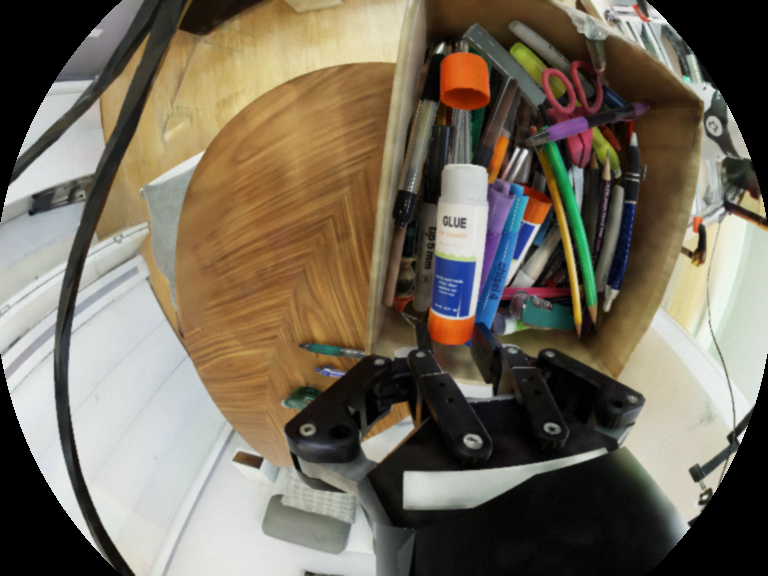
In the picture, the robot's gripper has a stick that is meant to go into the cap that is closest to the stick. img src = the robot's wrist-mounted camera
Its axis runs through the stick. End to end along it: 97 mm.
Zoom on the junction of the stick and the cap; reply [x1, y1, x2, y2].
[350, 60, 640, 350]
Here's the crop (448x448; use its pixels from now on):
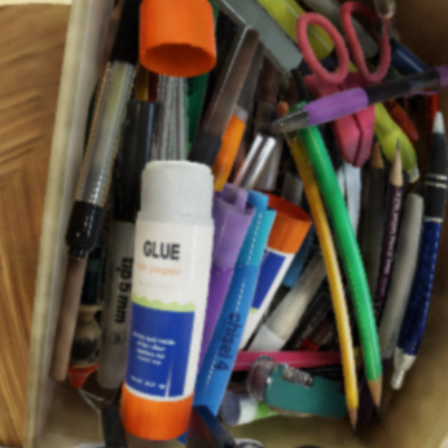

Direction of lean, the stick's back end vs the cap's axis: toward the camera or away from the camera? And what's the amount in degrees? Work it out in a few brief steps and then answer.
If it were straight, the stick would be seen about 74° from end-on
It's seen about 82° from end-on
Its back end leans 82 - 74 = 8° away from the camera, so its leading end points toward the camera
Answer: Away, 8°

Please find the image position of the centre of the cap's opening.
(177, 60)

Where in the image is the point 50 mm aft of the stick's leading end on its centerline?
(170, 308)

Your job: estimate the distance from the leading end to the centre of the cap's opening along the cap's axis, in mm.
40.8 mm

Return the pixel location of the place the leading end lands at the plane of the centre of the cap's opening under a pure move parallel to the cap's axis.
(177, 61)

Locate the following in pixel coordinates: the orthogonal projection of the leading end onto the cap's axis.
(178, 164)

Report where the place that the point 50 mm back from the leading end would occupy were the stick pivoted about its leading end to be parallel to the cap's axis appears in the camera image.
(170, 311)
